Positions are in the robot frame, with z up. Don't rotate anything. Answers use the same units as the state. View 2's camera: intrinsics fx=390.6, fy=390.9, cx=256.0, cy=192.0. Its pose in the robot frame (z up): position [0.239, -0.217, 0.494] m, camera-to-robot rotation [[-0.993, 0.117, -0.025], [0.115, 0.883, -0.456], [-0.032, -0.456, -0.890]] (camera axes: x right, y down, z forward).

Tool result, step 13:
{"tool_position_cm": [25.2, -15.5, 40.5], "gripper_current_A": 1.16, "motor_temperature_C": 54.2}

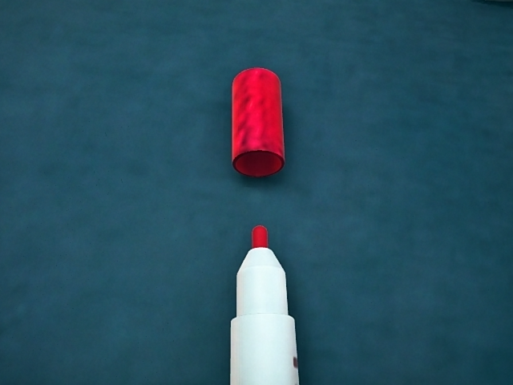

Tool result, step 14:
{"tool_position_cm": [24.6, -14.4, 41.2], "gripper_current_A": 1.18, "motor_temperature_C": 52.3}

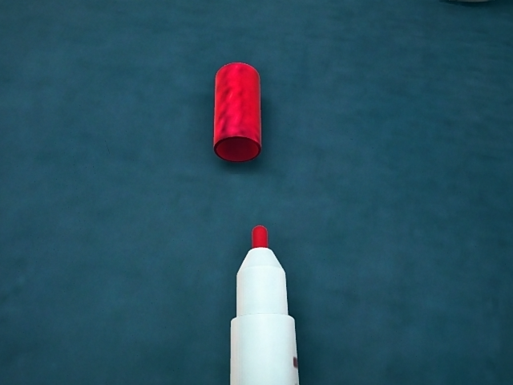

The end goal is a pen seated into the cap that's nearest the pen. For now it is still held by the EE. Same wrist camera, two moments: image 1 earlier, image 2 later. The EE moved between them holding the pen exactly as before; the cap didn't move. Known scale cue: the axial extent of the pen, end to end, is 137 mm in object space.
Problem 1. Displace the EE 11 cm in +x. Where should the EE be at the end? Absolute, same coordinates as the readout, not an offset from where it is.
[35.6, -14.4, 41.2]
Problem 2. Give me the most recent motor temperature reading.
52.3 C
